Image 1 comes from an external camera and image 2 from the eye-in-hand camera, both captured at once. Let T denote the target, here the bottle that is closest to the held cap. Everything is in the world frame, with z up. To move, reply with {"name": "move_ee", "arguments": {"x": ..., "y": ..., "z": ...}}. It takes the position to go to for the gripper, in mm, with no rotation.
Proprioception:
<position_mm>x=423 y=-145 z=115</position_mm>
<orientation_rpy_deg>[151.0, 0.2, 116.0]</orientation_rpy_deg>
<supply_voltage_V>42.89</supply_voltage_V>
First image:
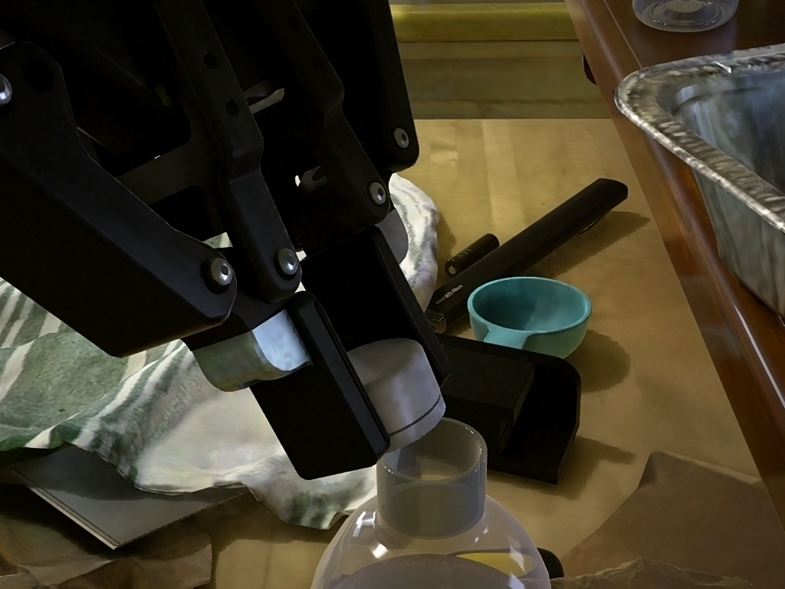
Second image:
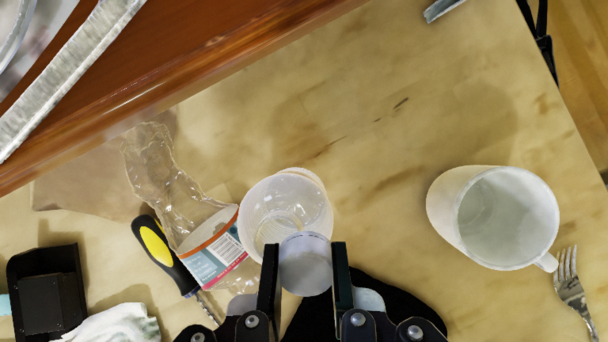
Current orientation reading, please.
[151.0, 0.2, 116.0]

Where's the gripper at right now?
x=423 y=-145 z=115
